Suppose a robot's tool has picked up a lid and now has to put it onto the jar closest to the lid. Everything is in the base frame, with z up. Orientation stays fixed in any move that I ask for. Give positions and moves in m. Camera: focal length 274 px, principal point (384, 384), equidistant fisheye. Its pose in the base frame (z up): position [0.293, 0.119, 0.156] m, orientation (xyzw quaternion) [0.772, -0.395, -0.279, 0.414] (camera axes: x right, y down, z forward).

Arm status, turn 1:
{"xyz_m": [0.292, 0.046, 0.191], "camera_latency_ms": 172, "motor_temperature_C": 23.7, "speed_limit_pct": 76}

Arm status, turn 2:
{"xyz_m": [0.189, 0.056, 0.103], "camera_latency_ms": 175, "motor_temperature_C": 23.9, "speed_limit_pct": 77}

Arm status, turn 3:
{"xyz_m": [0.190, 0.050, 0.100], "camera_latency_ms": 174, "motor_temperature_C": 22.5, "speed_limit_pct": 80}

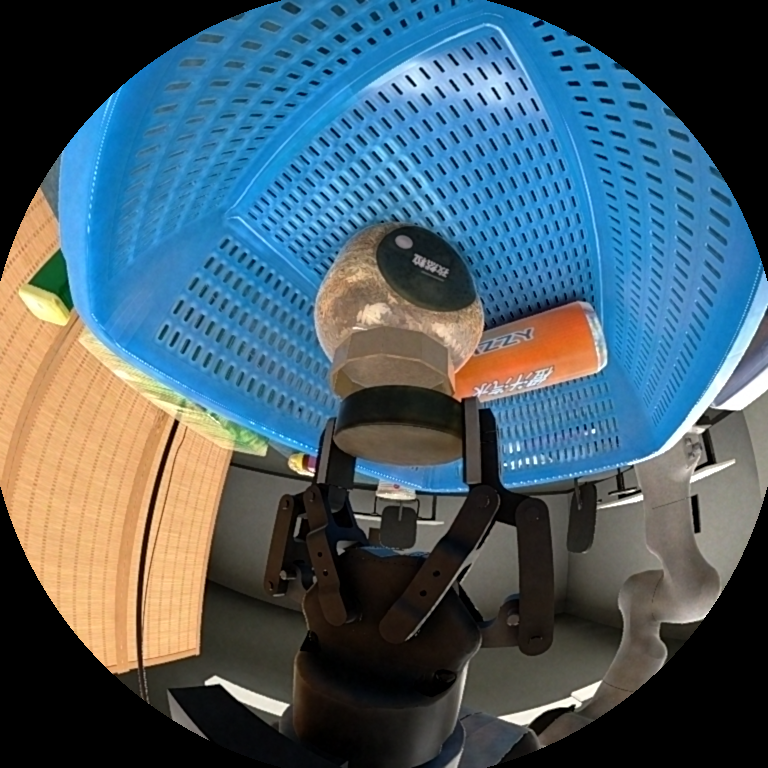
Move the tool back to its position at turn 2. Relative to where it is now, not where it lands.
[-0.001, 0.006, 0.003]
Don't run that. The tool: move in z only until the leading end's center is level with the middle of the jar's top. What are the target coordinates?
[0.190, 0.050, 0.094]
